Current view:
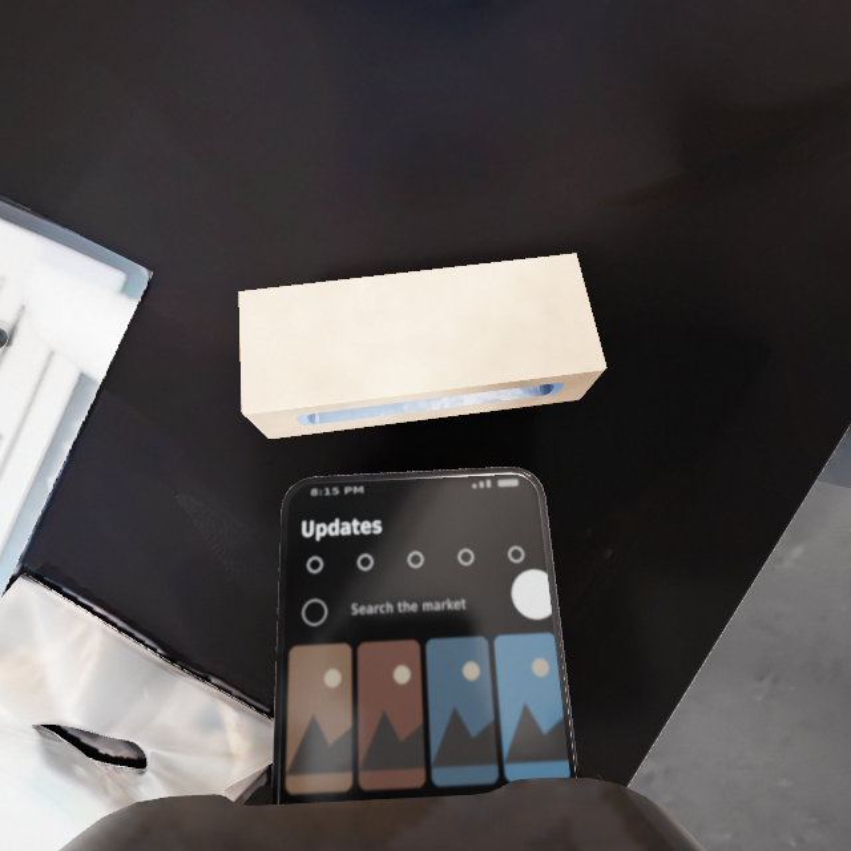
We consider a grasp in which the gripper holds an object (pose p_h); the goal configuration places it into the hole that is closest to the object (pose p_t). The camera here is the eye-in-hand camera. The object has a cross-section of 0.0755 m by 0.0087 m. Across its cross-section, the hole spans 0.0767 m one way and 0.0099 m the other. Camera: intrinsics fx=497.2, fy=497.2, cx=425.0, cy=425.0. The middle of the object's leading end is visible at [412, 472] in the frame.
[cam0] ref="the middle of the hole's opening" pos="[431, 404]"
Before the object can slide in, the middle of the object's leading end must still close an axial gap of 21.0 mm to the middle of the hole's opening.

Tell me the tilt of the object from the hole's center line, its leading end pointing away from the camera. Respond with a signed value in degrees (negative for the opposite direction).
-1
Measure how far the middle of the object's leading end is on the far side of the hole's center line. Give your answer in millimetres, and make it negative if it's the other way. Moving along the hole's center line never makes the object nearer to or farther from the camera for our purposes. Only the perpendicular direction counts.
-2
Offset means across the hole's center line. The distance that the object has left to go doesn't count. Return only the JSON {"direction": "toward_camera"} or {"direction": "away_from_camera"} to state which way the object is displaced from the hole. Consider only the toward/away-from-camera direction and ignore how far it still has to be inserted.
{"direction": "toward_camera"}
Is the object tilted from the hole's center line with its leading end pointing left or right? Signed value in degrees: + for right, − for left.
5
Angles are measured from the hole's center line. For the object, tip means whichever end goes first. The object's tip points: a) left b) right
b
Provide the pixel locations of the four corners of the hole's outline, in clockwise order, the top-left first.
[304, 414], [556, 383], [548, 394], [311, 424]
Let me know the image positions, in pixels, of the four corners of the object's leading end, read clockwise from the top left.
[295, 475], [527, 464], [522, 469], [302, 480]
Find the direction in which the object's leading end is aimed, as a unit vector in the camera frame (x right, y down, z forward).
[-0.05, -0.96, 0.29]
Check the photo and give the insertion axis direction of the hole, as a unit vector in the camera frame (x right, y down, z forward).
[-0.13, -0.94, 0.30]
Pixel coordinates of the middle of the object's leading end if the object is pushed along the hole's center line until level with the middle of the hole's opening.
[403, 406]
